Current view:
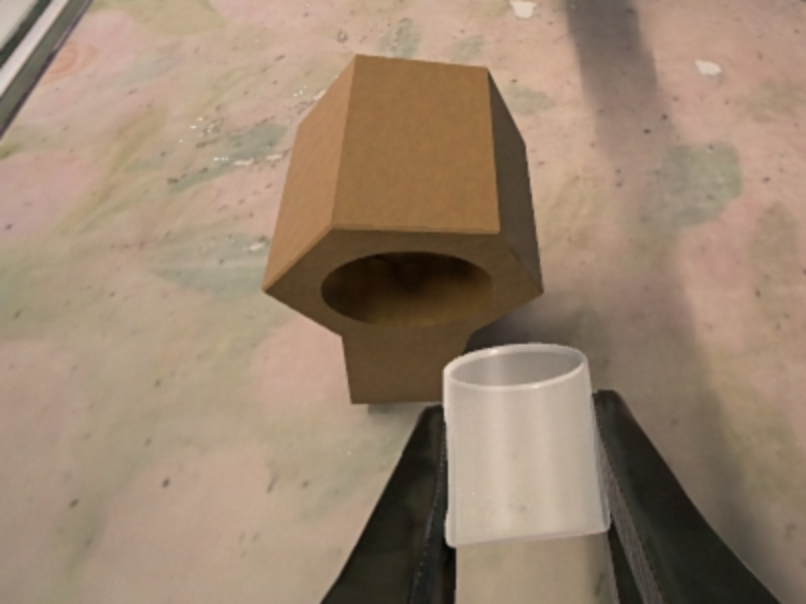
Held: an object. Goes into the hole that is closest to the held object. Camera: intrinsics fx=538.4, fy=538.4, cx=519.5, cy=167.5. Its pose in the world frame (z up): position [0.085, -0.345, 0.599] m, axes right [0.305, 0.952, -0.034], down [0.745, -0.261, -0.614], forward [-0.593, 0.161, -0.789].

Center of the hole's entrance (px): [410, 293]
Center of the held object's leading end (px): [515, 367]
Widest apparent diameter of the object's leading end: 143 px
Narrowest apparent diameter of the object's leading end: 42 px
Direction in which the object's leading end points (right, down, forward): [-0.08, -0.81, 0.59]
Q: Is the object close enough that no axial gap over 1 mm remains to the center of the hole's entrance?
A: No
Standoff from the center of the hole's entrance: 13.2 mm
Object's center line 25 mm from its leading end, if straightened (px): [529, 535]
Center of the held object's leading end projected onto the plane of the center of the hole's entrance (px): [510, 298]
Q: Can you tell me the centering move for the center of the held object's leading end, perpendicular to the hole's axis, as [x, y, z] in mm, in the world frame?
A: [-4.0, -17.6, 6.1]
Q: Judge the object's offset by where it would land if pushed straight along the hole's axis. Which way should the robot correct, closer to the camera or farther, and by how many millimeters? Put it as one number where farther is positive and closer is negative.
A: -4.1 mm
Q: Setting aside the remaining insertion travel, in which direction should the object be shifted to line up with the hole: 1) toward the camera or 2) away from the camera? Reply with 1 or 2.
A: 1
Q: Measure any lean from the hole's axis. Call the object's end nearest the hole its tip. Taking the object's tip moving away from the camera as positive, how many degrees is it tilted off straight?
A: -2°
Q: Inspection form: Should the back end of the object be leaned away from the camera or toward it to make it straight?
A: The back end should be leaned 2° toward the camera.
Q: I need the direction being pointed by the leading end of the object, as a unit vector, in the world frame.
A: [-0.97, 0.22, 0.04]
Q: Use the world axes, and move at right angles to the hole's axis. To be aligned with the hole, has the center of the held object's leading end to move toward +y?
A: No
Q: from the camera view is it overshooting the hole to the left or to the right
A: to the right
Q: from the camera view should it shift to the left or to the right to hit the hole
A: to the left
